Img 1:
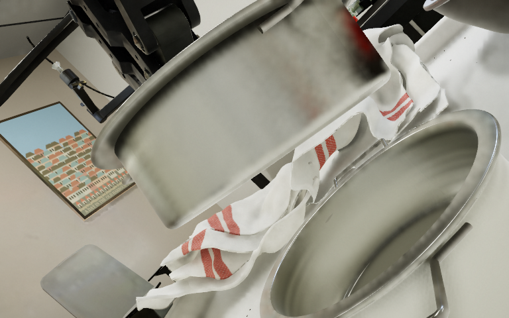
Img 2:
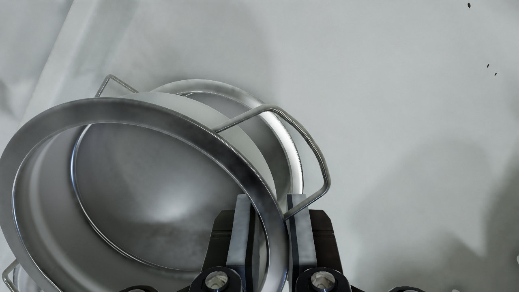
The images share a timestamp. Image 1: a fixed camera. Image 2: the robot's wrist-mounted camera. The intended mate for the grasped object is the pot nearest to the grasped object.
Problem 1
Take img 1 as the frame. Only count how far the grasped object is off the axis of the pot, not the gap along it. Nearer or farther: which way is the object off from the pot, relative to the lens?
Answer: Nearer
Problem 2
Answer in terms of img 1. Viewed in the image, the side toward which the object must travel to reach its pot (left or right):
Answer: Right
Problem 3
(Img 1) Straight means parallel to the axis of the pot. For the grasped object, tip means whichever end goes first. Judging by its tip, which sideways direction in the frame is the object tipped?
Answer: Left
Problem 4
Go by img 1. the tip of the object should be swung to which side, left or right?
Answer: right
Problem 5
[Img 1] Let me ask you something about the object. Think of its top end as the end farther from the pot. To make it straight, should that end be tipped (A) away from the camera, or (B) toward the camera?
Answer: B
